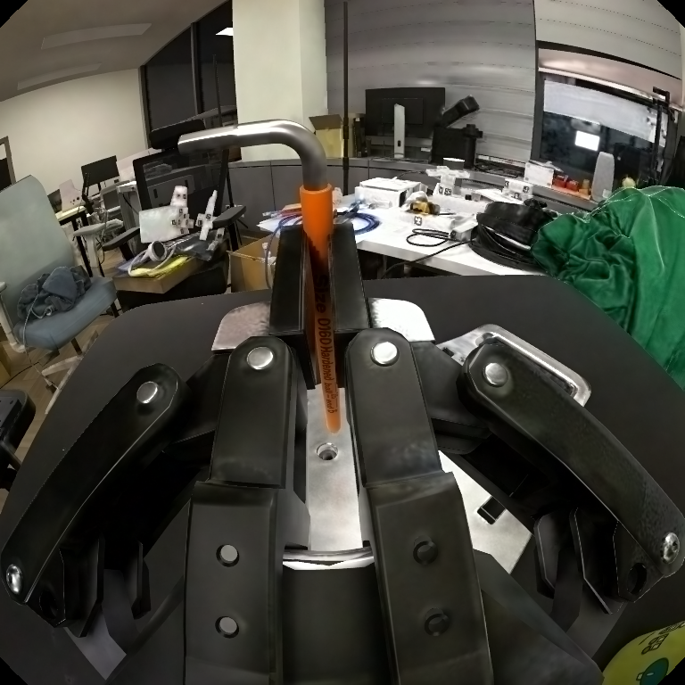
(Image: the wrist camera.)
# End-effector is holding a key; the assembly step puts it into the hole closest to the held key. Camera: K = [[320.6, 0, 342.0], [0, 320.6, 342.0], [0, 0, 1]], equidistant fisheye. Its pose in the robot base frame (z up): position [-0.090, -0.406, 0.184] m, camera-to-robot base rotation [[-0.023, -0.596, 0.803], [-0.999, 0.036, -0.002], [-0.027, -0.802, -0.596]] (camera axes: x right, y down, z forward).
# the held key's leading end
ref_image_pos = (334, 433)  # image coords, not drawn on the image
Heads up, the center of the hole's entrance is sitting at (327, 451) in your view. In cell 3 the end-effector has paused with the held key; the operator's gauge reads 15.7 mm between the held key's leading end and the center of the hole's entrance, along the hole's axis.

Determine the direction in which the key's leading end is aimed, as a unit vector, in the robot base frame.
[0.25, 0.00, -0.97]

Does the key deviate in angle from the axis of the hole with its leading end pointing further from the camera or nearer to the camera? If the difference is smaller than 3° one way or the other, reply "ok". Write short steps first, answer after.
If it were straight, the key would be seen about 37° from end-on
It's seen about 23° from end-on
Its upper end leans 37 - 23 = 14° nearer to the camera, so its leading end points further from the camera
So: Further

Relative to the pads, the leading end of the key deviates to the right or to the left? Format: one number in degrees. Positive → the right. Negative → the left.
-1

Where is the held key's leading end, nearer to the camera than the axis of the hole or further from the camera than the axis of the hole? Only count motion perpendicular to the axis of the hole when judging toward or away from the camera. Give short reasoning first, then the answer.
Leading end at (334, 433), hole at (327, 451)
Gap along the axis ≈ 15.7 mm
Pushed straight in, it lands at (336, 448)
Its miss has a component of 2.0 px further from the camera
Scale that way ≈ 1.34 px/mm
Offset = 2.0 / 1.34 = 1.5 mm
So: Further

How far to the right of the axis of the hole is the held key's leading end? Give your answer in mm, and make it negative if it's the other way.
5.5

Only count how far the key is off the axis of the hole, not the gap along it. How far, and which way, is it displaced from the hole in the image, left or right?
5.5 mm right

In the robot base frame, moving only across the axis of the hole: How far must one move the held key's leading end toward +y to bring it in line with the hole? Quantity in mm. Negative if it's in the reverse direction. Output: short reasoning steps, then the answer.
Move to the right ≈ -5.5 mm, along [0.08, -1.00, 0.00]
Move further from the camera ≈ -1.5 mm, along [1.00, 0.08, 0.00]
y: -5.5 × -1.0 + -1.5 × 0.08 = 5.4 mm
So: 5.4

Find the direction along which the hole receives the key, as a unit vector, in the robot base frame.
[0.00, 0.00, -1.00]

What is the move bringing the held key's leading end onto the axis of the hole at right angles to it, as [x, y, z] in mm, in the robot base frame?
[-1.9, 5.4, 0.0]

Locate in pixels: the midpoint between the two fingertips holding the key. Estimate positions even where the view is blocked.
(320, 254)

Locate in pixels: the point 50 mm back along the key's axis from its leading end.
(330, 389)

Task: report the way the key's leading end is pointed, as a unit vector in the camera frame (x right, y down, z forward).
[0.02, 0.63, 0.78]

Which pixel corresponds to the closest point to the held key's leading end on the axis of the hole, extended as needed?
(325, 436)
